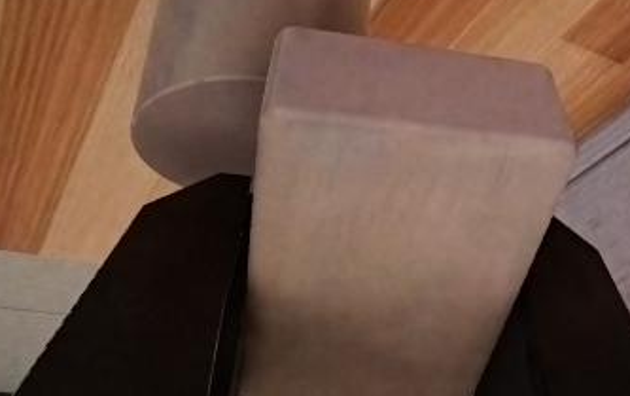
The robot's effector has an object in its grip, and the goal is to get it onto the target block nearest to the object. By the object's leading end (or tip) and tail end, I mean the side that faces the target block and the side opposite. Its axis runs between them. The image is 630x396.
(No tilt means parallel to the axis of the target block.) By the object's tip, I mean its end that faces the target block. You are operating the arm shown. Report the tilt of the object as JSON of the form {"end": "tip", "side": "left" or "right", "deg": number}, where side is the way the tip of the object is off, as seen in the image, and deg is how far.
{"end": "tip", "side": "right", "deg": 2}
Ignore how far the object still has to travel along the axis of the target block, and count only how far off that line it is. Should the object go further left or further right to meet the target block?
left
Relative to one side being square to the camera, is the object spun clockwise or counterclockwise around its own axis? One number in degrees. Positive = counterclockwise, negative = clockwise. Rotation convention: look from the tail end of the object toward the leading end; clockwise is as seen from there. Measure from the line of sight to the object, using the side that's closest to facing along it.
-9
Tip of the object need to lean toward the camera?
Yes
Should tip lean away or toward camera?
toward
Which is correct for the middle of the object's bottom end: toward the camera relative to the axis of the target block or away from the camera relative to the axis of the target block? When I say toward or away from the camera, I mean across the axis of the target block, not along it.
Away
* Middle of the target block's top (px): (256,149)
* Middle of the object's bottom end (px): (376,239)
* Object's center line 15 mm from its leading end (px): (376,339)
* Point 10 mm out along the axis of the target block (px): (249,219)
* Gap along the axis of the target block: 10.7 mm
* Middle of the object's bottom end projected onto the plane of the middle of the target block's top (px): (375,168)
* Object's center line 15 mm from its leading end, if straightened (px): (378,355)
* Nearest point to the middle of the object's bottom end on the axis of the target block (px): (248,225)
